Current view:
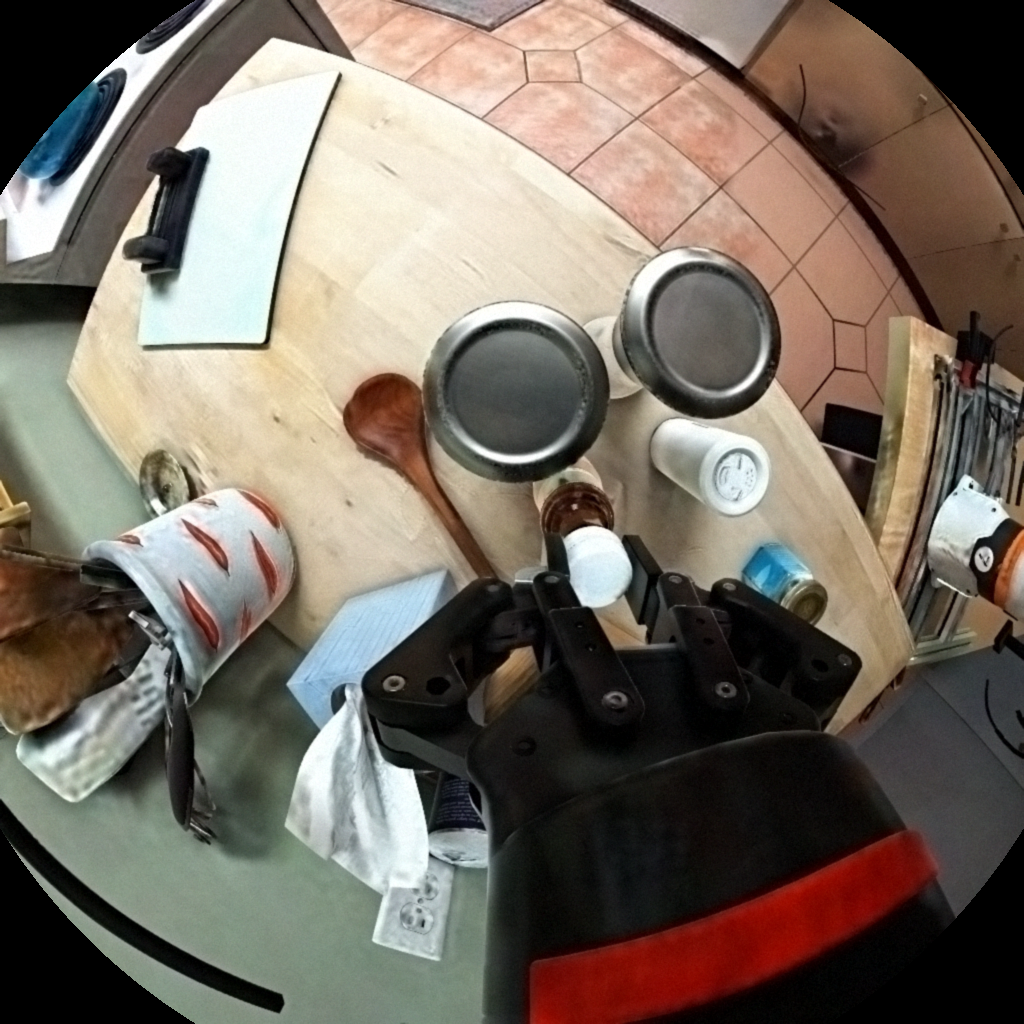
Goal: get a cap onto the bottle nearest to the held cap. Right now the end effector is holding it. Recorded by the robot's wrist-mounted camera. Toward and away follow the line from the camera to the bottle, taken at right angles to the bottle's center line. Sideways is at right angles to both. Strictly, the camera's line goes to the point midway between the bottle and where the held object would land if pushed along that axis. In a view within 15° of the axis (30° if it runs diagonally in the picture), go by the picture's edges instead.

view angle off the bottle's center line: 23°
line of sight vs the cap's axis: 30°
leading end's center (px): (589, 557)
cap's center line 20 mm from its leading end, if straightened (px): (596, 578)
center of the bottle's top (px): (585, 544)

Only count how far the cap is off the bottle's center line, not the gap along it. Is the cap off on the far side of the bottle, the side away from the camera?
No
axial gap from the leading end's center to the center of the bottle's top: 26.8 mm
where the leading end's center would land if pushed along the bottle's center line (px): (582, 534)
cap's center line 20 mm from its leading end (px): (598, 581)

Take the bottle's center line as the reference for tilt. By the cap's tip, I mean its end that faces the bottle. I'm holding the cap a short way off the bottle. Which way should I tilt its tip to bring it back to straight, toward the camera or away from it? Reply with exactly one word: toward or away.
away

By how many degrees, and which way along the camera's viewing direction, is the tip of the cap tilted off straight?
5° toward the camera
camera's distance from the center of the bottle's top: 20.5 cm
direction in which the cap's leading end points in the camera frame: [0.00, -0.37, 0.93]
